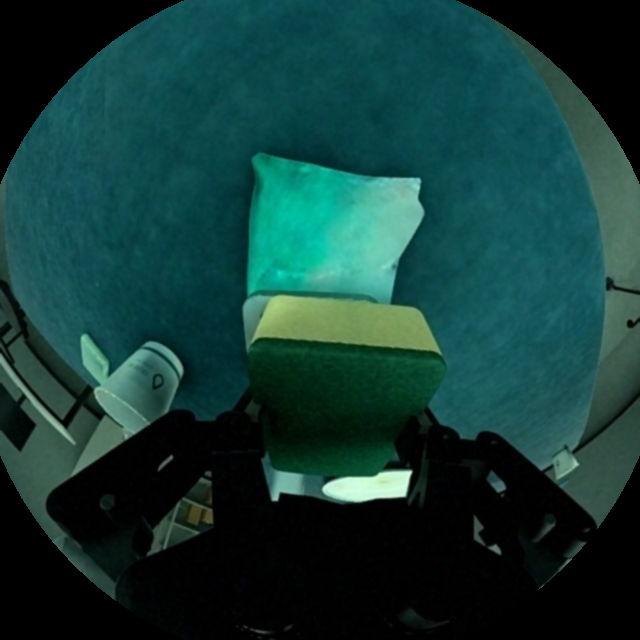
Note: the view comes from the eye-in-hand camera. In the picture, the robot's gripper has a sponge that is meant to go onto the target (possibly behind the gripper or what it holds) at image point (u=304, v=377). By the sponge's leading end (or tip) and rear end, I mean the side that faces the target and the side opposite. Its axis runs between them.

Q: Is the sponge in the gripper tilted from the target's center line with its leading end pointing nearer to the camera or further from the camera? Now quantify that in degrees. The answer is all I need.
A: 0°
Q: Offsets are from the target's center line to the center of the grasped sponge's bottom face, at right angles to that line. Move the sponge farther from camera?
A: Yes
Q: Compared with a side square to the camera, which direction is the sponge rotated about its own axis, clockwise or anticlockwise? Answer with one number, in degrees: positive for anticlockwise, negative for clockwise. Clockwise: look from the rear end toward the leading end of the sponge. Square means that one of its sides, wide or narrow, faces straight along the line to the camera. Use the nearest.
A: -5
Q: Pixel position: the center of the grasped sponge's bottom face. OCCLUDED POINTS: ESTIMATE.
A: (335, 387)
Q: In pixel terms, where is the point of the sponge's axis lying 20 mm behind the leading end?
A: (334, 419)
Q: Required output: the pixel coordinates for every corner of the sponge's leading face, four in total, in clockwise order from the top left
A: (266, 292), (426, 307), (373, 436), (280, 429)
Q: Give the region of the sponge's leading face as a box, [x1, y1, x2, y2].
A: [266, 292, 426, 436]
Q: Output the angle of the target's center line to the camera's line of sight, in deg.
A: 49°
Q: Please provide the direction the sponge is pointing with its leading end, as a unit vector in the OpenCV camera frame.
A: [0.07, -0.56, 0.83]
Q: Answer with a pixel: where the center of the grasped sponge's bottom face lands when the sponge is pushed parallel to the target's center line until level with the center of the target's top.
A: (336, 374)
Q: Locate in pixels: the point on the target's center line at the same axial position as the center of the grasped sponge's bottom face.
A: (302, 390)
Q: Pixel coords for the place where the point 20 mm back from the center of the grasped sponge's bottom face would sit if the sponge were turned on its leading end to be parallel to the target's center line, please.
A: (333, 419)
